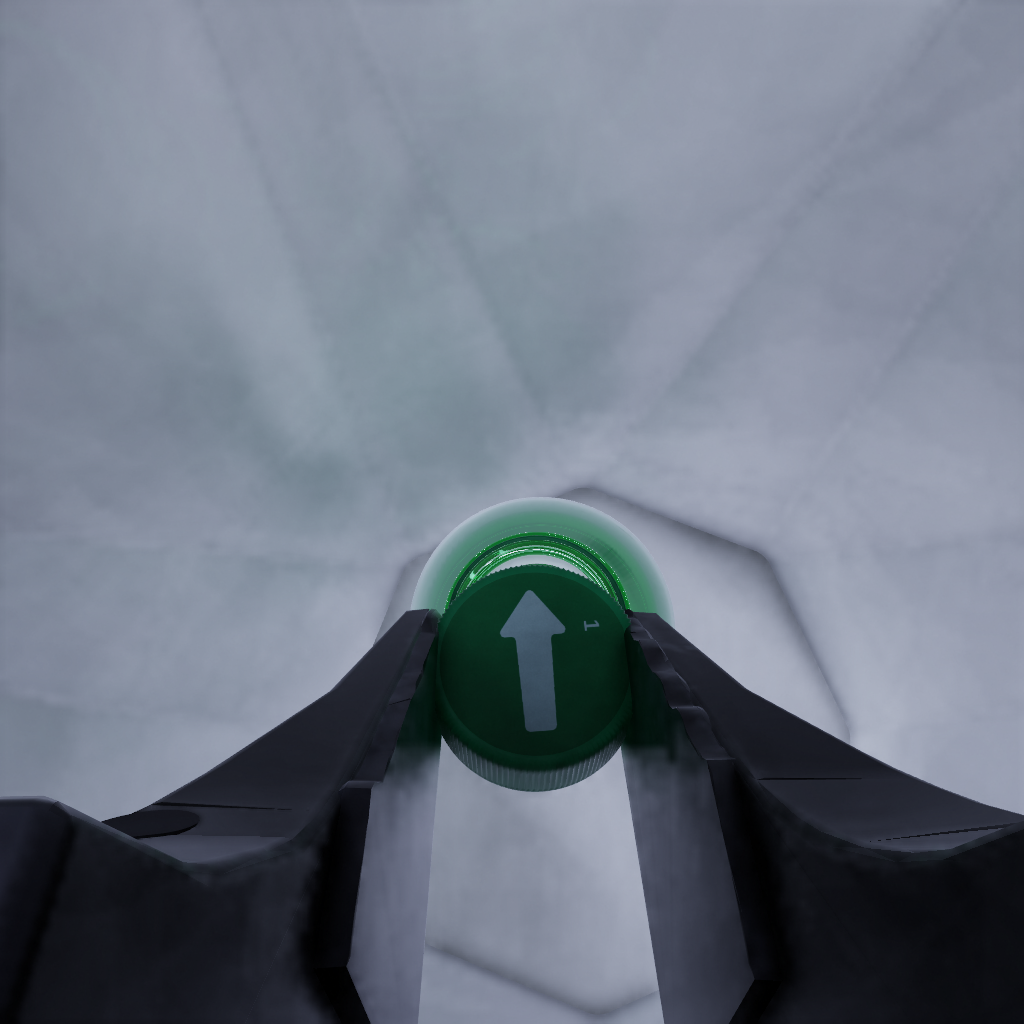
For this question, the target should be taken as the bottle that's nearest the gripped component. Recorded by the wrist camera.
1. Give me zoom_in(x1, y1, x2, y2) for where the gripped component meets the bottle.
zoom_in(350, 450, 800, 900)
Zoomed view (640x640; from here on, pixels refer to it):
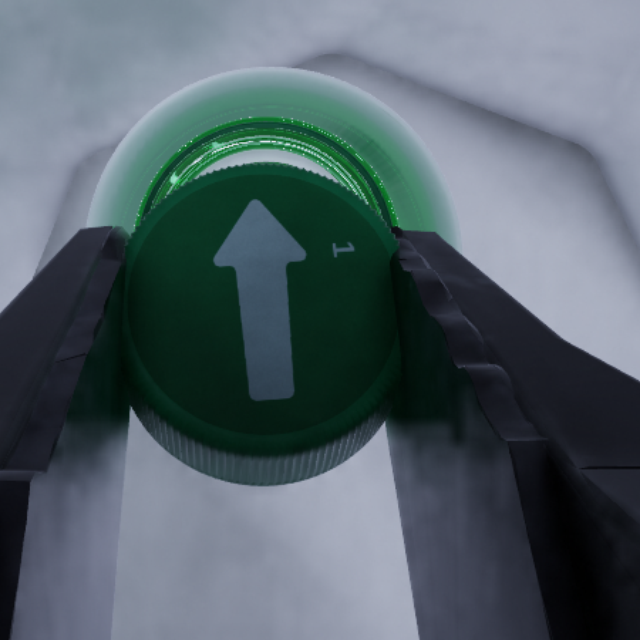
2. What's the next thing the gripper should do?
Tilt the gripped component's rear end 20° toward the bottom of the picture, pivoting on its leading end. Move the gripped component 9.5 mm toward the top of the picture. Then guide it straight on.
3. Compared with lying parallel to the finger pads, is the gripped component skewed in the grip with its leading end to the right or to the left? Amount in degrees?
left, 1°
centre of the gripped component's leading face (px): (261, 339)
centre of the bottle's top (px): (264, 247)
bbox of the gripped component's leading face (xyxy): [116, 205, 407, 487]
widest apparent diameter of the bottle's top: 228 px
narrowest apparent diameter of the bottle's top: 223 px
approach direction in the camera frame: [0.04, 0.13, 0.99]
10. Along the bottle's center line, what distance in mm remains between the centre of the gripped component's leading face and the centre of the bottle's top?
Unclear from nearly end-on: about 0 to 15 mm. A look from the side would settle it.
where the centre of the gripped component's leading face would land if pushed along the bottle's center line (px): (262, 336)
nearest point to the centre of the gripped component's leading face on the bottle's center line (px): (263, 246)
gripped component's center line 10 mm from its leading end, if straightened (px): (259, 344)
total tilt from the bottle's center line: 20°
